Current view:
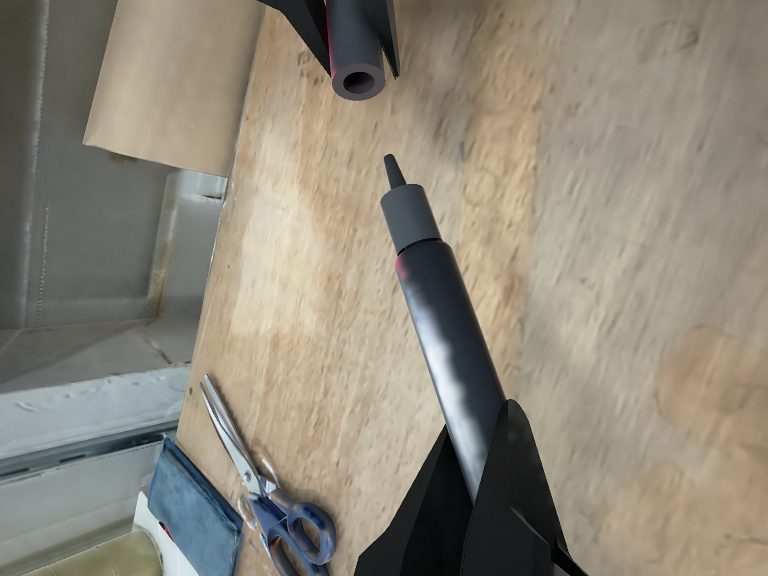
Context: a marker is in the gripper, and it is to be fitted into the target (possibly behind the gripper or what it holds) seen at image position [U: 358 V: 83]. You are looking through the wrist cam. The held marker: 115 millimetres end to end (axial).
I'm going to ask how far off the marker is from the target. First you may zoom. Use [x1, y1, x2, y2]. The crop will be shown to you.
[190, 50, 530, 390]
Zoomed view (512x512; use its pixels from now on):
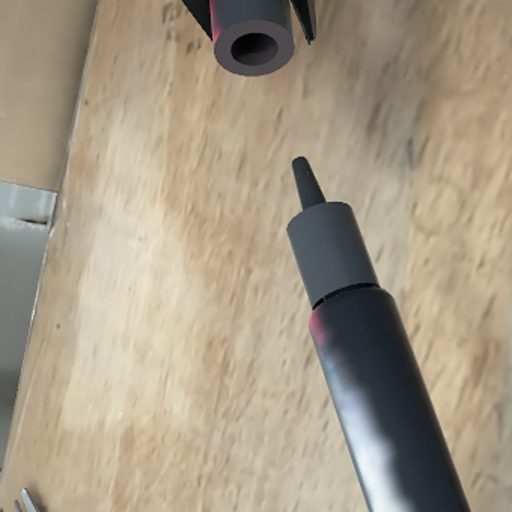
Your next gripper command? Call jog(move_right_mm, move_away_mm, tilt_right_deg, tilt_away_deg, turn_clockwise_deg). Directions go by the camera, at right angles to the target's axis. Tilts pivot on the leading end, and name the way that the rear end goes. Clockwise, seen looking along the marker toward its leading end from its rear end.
jog(-5.9, 3.6, -11, 1, 0)
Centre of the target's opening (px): (254, 49)
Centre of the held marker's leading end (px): (298, 160)
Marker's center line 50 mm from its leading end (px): (391, 431)
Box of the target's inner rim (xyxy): [230, 32, 278, 65]
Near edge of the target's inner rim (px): (252, 32)
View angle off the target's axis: 50°
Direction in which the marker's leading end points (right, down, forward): [-0.28, -0.91, 0.31]
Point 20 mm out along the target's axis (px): (263, 141)
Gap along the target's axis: 26.8 mm
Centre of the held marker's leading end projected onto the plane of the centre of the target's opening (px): (284, 32)
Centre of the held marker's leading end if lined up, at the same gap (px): (266, 174)
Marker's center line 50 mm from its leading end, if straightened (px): (330, 444)
